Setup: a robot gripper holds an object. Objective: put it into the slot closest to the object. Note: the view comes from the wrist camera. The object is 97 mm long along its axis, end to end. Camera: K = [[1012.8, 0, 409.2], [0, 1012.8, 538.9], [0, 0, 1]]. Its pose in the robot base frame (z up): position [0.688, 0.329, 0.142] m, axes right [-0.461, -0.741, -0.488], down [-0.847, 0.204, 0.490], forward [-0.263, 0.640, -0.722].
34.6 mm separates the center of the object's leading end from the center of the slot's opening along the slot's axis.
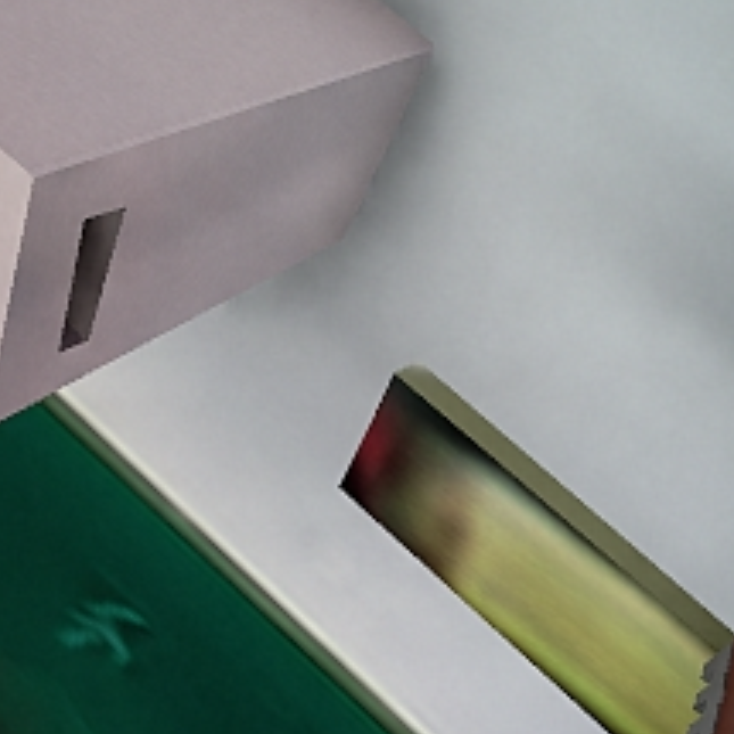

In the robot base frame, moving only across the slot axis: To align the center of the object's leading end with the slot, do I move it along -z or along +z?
+z
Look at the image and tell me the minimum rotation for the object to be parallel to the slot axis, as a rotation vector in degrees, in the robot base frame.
[1, -2, 0]
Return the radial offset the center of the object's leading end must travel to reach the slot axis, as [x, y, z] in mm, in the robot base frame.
[-3.8, 7.0, 3.4]
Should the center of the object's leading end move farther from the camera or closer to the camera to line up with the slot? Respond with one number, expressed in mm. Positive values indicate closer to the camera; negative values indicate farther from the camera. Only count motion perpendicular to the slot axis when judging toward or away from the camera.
-3
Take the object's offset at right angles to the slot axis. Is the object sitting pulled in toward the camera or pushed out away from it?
Pulled in toward the camera, 3 mm.
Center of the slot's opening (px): (86, 285)
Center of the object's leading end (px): (370, 425)
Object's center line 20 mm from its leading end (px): (515, 552)
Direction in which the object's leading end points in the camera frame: [-0.74, -0.66, 0.10]
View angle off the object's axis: 78.3°
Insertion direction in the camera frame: [-0.76, -0.65, 0.08]
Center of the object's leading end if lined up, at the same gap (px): (323, 487)
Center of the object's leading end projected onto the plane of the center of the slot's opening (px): (125, 218)
